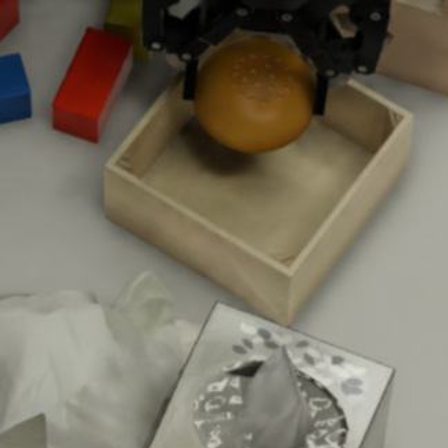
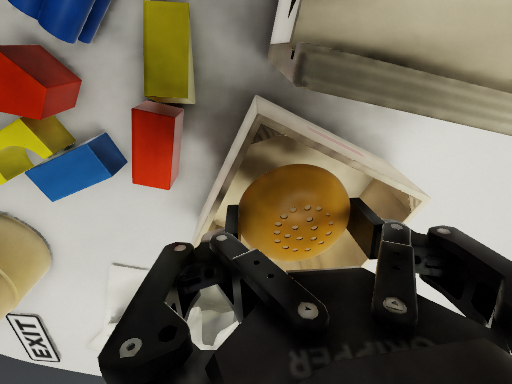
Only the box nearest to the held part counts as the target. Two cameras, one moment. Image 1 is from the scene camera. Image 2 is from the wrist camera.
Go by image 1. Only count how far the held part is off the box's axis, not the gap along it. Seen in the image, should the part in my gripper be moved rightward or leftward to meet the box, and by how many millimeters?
Rightward, 5.1 mm
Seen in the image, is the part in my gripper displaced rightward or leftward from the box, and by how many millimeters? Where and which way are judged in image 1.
Leftward, 5.1 mm
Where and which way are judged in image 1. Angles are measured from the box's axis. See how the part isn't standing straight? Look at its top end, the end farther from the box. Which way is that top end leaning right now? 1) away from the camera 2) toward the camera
2
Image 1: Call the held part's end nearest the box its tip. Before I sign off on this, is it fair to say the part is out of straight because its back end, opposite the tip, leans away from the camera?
No
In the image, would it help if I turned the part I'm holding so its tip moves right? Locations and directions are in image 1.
Yes
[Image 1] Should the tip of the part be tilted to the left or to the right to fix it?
The tip should be tilted to the right.
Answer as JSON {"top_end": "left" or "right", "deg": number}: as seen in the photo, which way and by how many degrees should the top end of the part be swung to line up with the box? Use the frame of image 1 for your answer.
{"top_end": "left", "deg": 3}
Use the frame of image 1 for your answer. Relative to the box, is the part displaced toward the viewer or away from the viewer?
Away from the viewer
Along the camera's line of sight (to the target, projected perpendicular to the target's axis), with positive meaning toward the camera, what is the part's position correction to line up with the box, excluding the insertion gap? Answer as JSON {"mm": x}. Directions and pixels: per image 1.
{"mm": 24.2}
